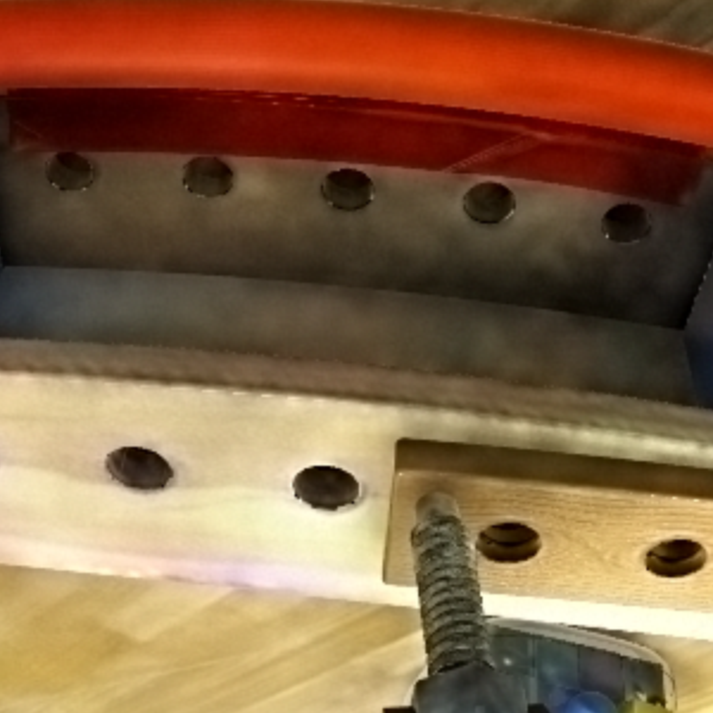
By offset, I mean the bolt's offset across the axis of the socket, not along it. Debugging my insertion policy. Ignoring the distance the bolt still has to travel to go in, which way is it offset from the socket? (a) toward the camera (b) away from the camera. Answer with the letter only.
a

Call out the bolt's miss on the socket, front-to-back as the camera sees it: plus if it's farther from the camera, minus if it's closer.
-17.0 mm

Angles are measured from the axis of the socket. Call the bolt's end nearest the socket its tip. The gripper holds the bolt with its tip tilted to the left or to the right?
The tip is tilted to the left.

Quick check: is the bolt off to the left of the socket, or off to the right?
It's off to the left.
